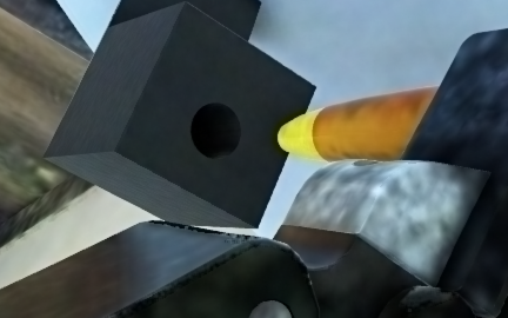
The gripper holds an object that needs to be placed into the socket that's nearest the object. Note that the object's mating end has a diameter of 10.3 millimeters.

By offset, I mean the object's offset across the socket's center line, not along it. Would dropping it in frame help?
No

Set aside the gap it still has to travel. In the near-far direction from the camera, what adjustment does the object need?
Move it nearer the camera.

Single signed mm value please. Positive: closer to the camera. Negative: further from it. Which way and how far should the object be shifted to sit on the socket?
1.9
